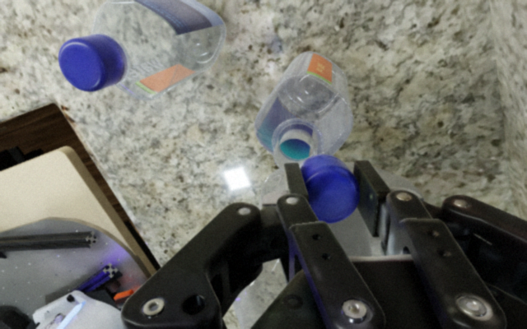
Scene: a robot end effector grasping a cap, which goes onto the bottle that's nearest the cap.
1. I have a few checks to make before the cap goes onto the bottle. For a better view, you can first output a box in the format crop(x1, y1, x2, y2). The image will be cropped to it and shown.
crop(250, 90, 430, 270)
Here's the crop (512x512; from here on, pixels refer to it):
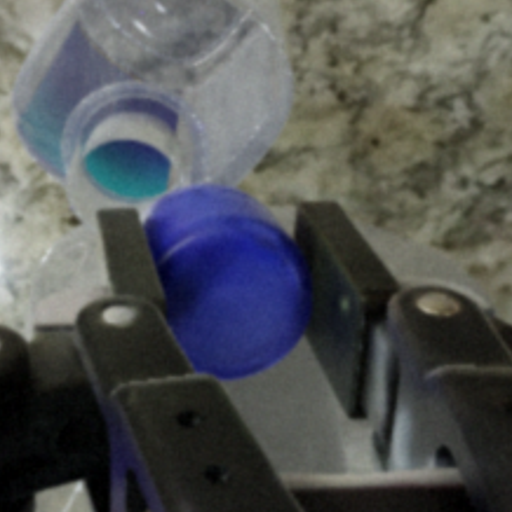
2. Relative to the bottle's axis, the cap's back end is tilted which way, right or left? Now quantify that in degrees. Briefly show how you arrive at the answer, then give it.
Leading end at (204, 260)
20 mm back along its center line: (225, 298)
If it were straight, that would be at (200, 317)
The difference has a component of 21.2 px right
At about 5.96 px/mm, that's 21.2 / 5.96 = 3.6 mm
Its back end leans asin(3.6 / 20) = 10° that way, so its leading end points left
=> 10° right
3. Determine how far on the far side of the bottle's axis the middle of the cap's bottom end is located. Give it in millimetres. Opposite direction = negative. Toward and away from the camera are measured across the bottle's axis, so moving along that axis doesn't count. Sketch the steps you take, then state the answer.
Leading end at (204, 260), bottle at (126, 188)
Gap along the axis ≈ 14.6 mm
Pushed straight on, it lands at (206, 225)
Its miss has a component of 25.2 px away from the camera
Scale that way ≈ 4.37 px/mm
Offset = 25.2 / 4.37 = 5.8 mm
=> +5.8
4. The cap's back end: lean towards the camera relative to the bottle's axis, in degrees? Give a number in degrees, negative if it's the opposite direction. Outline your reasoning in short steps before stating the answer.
Leading end at (204, 260)
20 mm back along its center line: (225, 298)
If it were straight, that would be at (200, 317)
The difference has a component of 20.5 px towards the camera
At about 4.95 px/mm, that's 20.5 / 4.95 = 4.1 mm
Its back end leans asin(4.1 / 20) = 12° that way, so its leading end points away from the camera
=> +12
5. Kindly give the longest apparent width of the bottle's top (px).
125
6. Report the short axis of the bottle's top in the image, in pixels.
110
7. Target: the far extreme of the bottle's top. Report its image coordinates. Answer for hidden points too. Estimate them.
(119, 242)
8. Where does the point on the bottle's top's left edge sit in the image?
(64, 179)
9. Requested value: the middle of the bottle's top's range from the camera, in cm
19.2 cm
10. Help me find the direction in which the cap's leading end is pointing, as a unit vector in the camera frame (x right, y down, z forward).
[-0.01, -0.27, 0.96]
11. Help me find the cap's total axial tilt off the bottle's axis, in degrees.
16
